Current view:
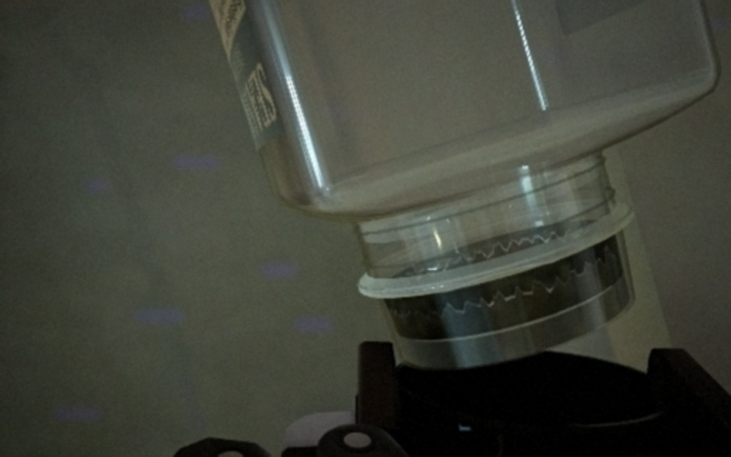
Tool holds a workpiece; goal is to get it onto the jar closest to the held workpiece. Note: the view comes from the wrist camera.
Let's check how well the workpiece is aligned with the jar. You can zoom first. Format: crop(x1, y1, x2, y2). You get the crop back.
crop(301, 27, 731, 457)
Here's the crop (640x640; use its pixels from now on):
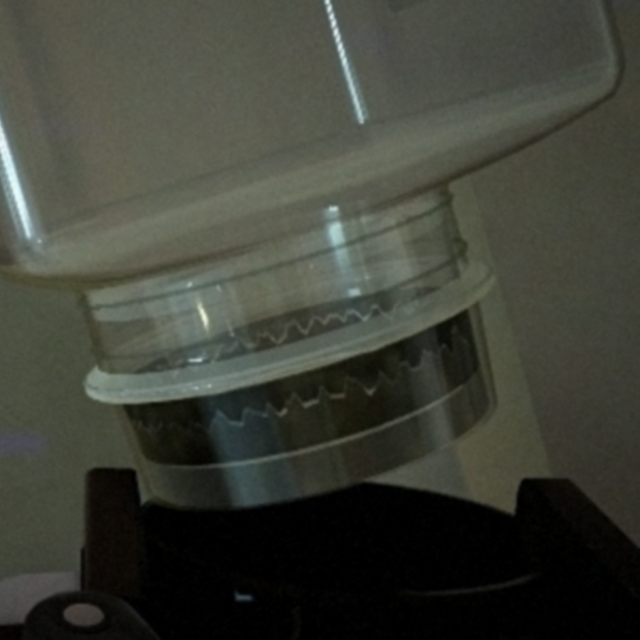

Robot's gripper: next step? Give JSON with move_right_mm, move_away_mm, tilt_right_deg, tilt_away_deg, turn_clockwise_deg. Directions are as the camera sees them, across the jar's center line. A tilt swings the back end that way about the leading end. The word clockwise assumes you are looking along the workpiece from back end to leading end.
{"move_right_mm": 0.0, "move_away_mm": 7.1, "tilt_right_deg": 18, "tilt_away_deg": 3, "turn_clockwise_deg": 0}
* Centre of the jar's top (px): (315, 440)
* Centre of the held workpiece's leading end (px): (340, 525)
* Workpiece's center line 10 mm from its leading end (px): (336, 600)
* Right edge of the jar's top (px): (495, 392)
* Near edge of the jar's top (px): (331, 494)
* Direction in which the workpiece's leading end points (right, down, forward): [0.03, -1.00, -0.09]
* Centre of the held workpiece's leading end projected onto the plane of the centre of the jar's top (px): (319, 454)
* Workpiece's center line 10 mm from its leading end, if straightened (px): (361, 596)
